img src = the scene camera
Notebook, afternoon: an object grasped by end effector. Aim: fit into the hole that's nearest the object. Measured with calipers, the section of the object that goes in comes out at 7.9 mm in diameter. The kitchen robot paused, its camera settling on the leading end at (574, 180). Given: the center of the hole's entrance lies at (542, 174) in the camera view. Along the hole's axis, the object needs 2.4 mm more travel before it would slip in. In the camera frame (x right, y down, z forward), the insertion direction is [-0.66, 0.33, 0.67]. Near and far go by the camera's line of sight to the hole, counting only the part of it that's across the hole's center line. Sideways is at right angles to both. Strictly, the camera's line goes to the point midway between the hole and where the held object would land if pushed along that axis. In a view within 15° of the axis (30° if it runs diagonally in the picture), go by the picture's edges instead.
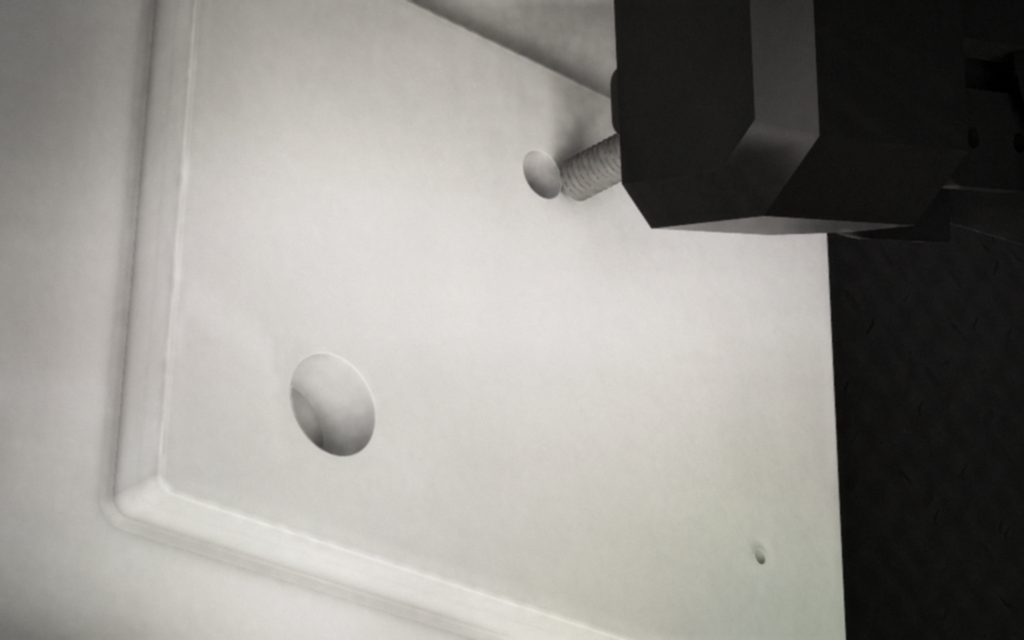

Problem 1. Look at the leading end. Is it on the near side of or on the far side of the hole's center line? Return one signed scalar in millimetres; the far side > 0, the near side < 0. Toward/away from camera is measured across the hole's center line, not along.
3.9
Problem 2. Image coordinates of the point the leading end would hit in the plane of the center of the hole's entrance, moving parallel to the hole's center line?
(565, 185)
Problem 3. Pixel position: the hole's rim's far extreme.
(557, 166)
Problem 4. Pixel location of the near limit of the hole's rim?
(528, 182)
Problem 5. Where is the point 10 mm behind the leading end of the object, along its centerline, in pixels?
(615, 159)
